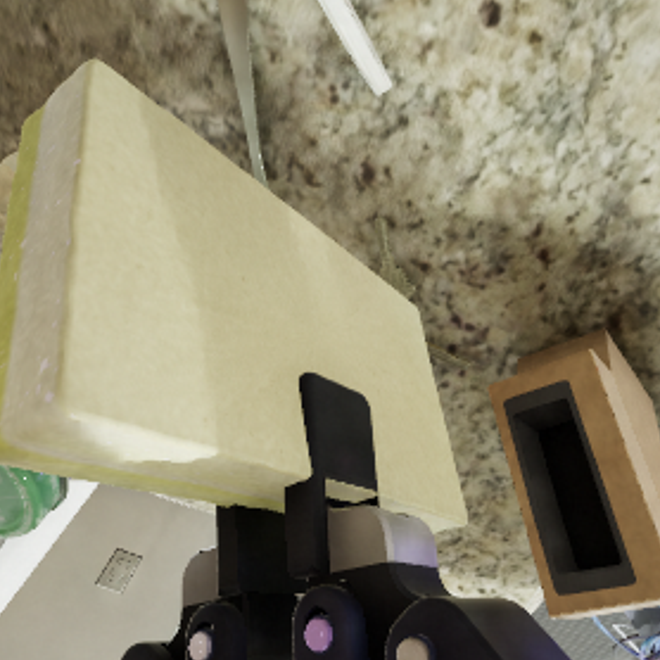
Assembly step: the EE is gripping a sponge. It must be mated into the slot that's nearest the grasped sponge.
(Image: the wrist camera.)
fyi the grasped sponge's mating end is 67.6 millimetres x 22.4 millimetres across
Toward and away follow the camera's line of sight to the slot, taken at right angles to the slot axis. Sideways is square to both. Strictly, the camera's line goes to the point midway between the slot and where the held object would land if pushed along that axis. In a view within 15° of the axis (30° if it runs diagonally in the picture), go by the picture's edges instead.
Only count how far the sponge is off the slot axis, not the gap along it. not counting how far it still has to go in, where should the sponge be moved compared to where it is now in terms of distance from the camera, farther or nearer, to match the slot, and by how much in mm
nearer, 6.8 mm
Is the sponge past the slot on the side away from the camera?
Yes
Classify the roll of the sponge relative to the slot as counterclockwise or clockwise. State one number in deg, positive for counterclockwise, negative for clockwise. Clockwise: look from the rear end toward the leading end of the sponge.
1
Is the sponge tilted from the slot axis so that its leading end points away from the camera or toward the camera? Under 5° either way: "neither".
neither
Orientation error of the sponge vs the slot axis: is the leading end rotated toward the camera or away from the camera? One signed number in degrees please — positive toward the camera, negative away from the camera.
1
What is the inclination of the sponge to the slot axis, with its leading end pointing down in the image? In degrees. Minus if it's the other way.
0
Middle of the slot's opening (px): x=562, y=483
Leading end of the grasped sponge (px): x=409, y=419
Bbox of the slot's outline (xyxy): [511, 396, 622, 576]
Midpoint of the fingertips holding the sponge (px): x=292, y=404
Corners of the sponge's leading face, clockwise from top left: x=360, y=336, x=419, y=307, x=471, y=523, x=398, y=543
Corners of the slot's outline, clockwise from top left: x=511, y=414, x=566, y=396, x=622, y=563, x=557, y=576
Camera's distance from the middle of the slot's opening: 28.6 cm
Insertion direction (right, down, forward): [0.60, 0.31, 0.74]
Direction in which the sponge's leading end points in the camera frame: [0.60, 0.32, 0.73]
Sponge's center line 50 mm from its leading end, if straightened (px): x=302, y=366
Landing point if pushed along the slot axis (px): x=542, y=484
